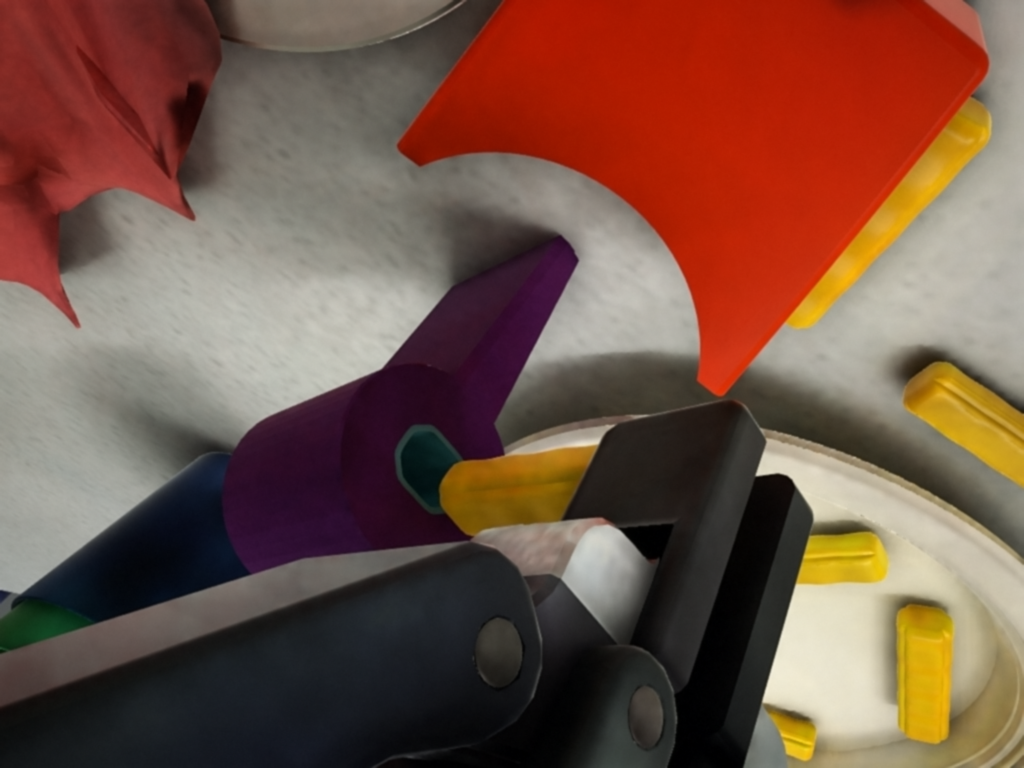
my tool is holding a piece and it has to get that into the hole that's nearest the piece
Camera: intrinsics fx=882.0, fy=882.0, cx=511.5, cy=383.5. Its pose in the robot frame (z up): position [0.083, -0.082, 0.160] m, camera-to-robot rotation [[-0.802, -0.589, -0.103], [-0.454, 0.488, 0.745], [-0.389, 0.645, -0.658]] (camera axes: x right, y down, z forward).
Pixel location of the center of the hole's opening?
(431, 469)

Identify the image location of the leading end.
(461, 499)

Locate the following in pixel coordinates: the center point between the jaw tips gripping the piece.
(706, 468)

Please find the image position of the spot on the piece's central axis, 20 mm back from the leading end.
(545, 491)

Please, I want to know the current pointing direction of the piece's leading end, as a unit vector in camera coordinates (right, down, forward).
[-0.69, 0.16, 0.71]

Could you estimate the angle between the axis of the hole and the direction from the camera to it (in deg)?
42.2°

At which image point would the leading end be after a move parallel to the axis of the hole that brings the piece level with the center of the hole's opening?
(438, 504)

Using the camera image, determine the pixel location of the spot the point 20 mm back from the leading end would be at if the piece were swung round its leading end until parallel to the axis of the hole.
(547, 479)

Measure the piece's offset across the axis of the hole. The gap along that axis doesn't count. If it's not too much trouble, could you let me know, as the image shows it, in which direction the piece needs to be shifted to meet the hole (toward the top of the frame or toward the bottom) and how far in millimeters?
Toward the top of the frame, 6 mm

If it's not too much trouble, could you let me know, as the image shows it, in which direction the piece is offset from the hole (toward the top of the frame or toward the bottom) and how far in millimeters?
Toward the bottom of the frame, 6 mm

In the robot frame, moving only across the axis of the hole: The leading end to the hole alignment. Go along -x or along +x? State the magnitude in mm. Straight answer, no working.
+x, 5 mm

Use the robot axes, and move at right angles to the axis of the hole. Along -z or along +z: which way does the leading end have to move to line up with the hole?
-z

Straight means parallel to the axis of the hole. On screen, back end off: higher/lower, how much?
Lower, 4.9°

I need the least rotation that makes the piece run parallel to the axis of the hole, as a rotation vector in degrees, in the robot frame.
[5, -2, 2]

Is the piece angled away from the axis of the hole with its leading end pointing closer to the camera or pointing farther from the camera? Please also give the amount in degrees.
Farther, 3.2°

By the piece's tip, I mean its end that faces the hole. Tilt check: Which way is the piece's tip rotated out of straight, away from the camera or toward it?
The tip is rotated 3.2° away from the camera.
